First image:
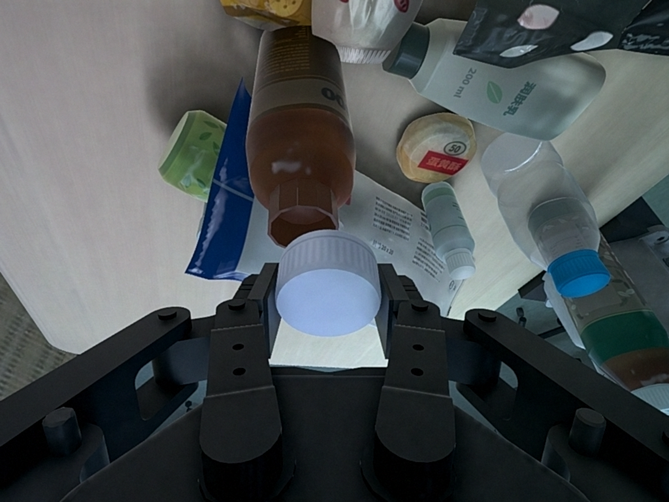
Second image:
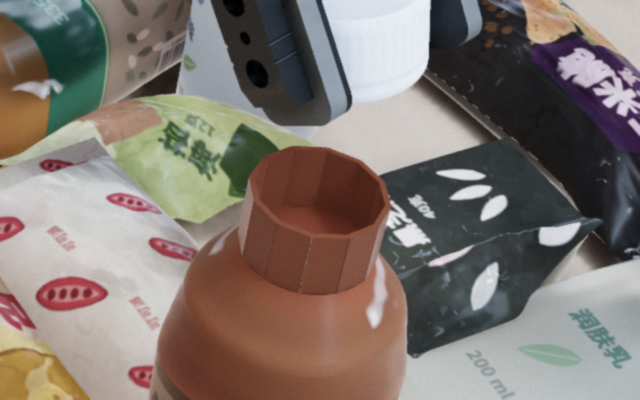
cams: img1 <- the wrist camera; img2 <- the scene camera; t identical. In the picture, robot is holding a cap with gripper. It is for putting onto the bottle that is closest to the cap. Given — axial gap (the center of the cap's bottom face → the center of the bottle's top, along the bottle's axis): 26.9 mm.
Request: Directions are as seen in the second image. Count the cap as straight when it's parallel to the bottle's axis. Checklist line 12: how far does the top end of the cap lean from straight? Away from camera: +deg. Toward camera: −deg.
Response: 4°

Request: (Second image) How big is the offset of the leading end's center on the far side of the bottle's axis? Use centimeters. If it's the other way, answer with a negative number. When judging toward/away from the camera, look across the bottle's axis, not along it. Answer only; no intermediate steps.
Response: 1.35

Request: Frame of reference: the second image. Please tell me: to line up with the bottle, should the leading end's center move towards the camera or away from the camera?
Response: Towards

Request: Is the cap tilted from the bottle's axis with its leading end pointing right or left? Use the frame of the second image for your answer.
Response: Right

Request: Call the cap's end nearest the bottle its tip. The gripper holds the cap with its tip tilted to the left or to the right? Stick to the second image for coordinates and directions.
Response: The tip is tilted to the right.

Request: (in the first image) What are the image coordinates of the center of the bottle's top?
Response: [303, 230]

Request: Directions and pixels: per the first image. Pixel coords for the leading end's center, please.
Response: [328, 265]

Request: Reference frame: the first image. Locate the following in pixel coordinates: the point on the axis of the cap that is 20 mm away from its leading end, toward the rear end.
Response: [328, 304]

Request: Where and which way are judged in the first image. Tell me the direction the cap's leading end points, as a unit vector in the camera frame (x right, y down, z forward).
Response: [-0.01, -0.66, 0.75]

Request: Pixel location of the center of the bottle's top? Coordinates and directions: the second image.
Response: [320, 191]

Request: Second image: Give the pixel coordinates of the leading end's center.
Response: [342, 62]

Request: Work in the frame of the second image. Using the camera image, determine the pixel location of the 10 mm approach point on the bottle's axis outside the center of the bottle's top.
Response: [328, 157]

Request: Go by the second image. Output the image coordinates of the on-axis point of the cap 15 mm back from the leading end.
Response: [342, 3]

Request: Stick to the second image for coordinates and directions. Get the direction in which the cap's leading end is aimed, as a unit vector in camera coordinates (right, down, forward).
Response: [0.00, 0.82, 0.57]

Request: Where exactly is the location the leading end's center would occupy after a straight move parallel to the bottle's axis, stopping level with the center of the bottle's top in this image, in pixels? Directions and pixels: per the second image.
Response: [321, 154]

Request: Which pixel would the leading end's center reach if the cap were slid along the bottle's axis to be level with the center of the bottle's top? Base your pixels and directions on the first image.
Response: [325, 216]

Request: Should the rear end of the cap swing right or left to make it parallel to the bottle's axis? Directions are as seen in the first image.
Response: Right

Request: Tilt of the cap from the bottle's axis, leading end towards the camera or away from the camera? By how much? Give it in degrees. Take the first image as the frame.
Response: Away, 11°

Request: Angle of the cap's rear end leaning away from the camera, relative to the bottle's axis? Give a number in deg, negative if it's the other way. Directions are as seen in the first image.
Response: -11
